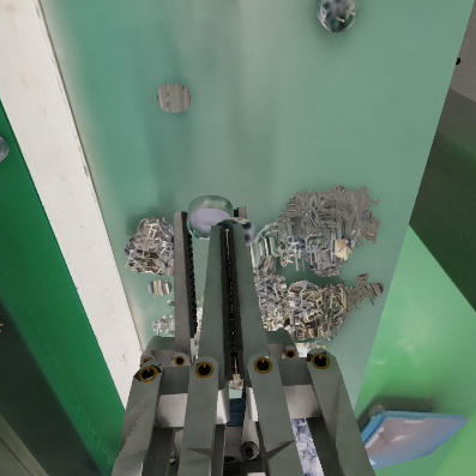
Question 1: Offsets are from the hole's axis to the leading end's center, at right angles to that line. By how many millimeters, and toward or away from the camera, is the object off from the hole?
2.0 mm away from the camera.
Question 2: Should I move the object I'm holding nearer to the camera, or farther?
I should move it nearer.
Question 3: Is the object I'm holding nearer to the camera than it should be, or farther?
It's farther than it should be.
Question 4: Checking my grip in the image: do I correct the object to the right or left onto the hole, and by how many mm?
Left, 12.9 mm
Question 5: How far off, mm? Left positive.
-12.9 mm
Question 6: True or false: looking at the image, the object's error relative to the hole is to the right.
True
